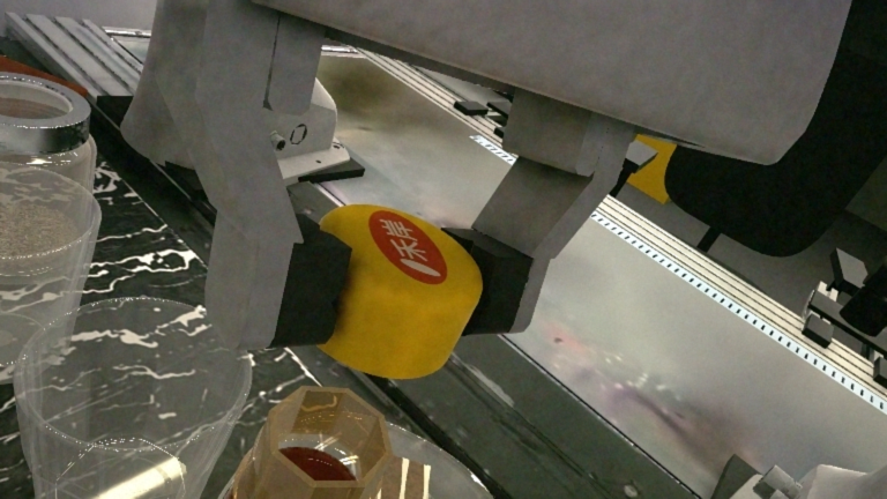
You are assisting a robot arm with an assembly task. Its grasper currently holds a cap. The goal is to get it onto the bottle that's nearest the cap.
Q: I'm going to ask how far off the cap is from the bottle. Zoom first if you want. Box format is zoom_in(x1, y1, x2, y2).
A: zoom_in(140, 49, 590, 499)
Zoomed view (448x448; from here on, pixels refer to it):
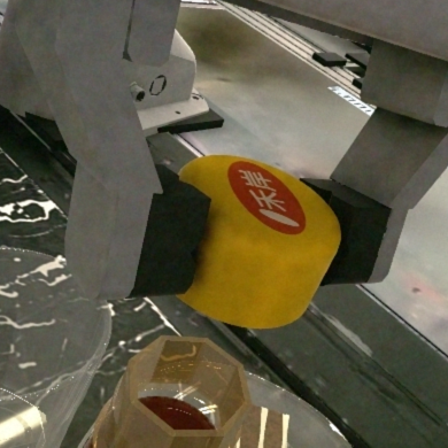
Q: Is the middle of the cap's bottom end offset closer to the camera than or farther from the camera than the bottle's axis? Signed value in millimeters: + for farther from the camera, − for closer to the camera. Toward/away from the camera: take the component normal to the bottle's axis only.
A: +6.2
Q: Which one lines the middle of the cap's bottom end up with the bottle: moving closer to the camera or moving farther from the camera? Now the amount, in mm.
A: 6.2 mm closer
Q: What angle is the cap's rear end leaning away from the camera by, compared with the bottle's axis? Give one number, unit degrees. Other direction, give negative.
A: +4
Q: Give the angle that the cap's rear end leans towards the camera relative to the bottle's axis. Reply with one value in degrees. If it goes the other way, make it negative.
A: -4
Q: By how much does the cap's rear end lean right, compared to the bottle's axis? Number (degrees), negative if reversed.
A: +1
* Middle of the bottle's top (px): [191, 382]
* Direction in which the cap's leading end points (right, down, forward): [-0.39, 0.82, 0.41]
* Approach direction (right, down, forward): [-0.37, 0.80, 0.48]
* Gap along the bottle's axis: 24.6 mm
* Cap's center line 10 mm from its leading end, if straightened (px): [249, 228]
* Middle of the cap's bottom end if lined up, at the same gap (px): [229, 292]
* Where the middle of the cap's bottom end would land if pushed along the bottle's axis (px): [195, 358]
